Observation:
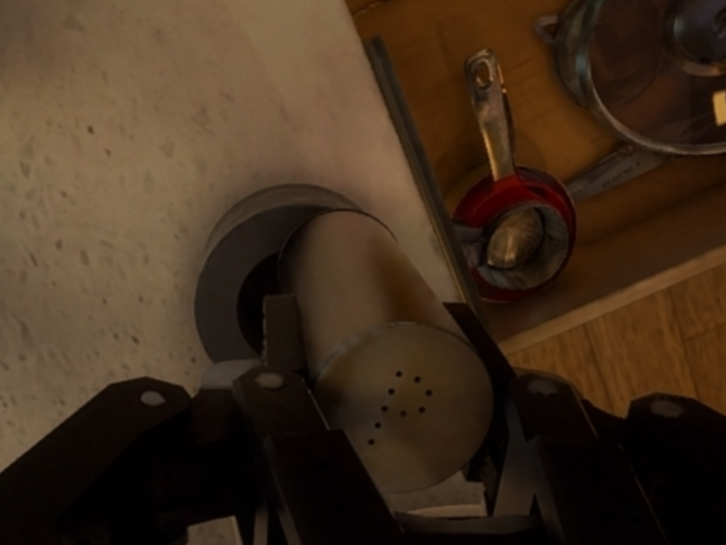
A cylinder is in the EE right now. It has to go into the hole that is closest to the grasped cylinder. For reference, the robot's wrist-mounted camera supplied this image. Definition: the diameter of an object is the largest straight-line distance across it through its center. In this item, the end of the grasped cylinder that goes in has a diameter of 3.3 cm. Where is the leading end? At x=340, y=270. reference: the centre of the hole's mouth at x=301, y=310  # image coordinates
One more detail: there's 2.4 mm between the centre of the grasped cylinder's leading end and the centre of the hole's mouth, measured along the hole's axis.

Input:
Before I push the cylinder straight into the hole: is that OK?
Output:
No. Shift the cylinder 12.7 mm to the left and 8.4 mm away from the viewer. Then push it straight in.
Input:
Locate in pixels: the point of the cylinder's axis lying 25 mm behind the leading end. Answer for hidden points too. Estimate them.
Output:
x=353, y=302
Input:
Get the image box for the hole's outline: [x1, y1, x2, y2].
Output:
[236, 247, 365, 369]
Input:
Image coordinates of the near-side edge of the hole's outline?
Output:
x=283, y=249
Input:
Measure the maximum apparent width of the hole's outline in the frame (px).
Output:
129
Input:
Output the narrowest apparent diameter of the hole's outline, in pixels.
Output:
121
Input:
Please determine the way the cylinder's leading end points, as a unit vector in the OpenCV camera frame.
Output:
[-0.06, -0.39, 0.92]
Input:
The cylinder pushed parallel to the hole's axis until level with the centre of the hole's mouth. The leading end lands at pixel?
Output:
x=339, y=268
